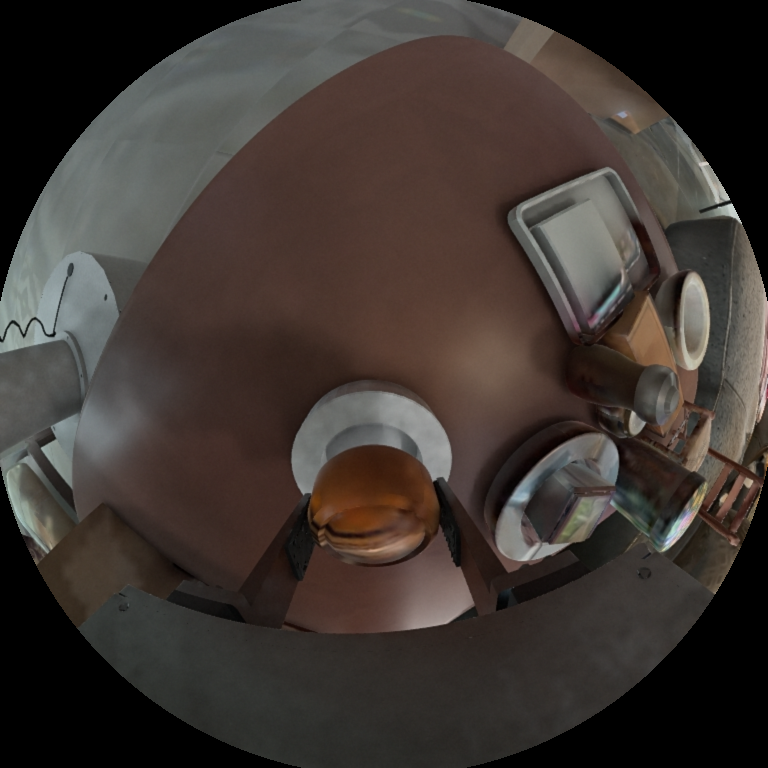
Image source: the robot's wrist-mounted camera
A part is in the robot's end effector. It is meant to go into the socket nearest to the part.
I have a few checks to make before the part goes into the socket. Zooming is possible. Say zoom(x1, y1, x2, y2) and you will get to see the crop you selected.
zoom(240, 320, 520, 600)
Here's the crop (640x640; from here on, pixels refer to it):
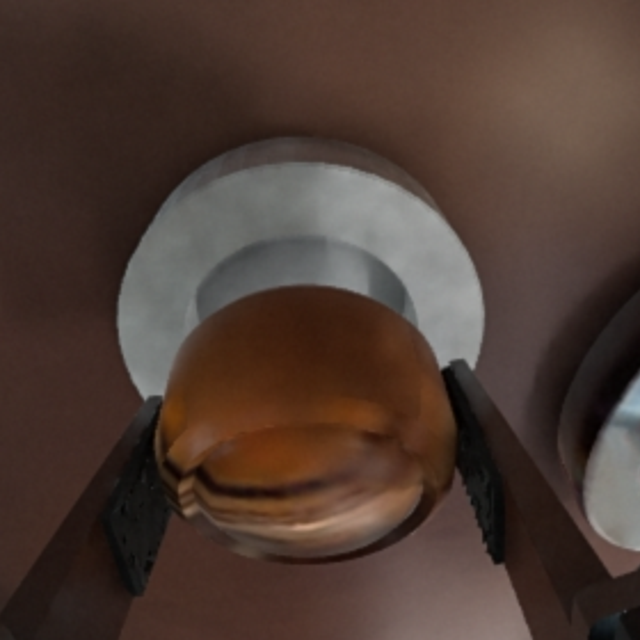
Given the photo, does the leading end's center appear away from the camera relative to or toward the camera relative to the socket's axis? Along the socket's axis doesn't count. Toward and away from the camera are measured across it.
toward
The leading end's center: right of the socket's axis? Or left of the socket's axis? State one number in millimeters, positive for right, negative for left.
0.7
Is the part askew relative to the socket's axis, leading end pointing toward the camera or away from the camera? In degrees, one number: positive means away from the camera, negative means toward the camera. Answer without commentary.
-9
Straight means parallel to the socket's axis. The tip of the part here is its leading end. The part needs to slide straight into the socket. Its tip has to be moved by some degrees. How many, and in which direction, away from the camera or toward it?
9 degrees, away from the camera.
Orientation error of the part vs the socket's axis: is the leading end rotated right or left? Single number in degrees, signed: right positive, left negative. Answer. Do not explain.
0
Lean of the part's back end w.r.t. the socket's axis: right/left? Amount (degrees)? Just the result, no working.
0°
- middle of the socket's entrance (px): (301, 343)
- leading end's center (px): (305, 382)
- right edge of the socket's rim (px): (418, 338)
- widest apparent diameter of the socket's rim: 235 px
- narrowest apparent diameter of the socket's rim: 196 px
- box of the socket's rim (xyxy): [183, 235, 418, 432]
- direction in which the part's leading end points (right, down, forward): [-0.05, -0.38, 0.92]
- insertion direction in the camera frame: [-0.05, -0.24, 0.97]
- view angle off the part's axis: 44°
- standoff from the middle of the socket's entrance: 31.7 mm
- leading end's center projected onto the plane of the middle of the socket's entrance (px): (303, 321)
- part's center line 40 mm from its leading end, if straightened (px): (309, 492)
